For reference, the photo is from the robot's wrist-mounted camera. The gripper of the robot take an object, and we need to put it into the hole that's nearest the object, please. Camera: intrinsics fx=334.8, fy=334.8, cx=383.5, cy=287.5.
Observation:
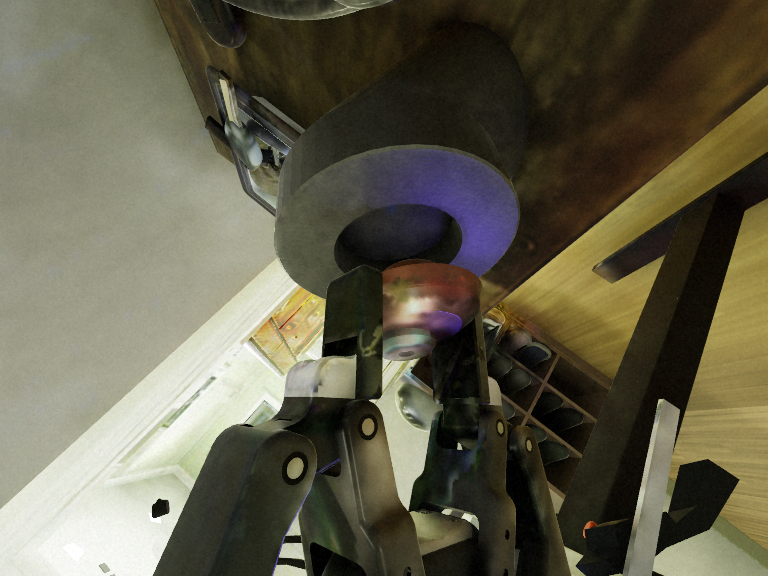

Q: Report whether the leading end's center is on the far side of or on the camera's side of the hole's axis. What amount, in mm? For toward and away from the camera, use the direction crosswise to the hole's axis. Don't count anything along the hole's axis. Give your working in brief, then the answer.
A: Leading end at [410, 276], hole at [398, 251]
Gap along the axis ≈ 14.6 mm
Pushed straight in, it lands at [405, 245]
Its miss has a component of 4.2 px towards the camera
Scale that way ≈ 1.52 px/mm
Offset = 4.2 / 1.52 = 2.8 mm
So: 2.8 mm to the camera's side

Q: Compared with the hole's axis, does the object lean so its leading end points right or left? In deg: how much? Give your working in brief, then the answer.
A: Leading end at [410, 276]
20 mm back along its center line: [418, 324]
If it were straight, that would be at [419, 323]
The difference has a component of 1.3 px left
At about 2.9 px/mm, that's 1.3 / 2.9 = 0.4 mm
Its rear end leans asin(0.4 / 20) = 1° that way, so its leading end points right
So: 1° right
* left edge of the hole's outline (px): [336, 262]
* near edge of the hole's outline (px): [389, 205]
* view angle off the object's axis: 58°
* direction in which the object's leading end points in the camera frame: [-0.09, -0.85, 0.52]
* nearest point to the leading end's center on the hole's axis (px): [403, 281]
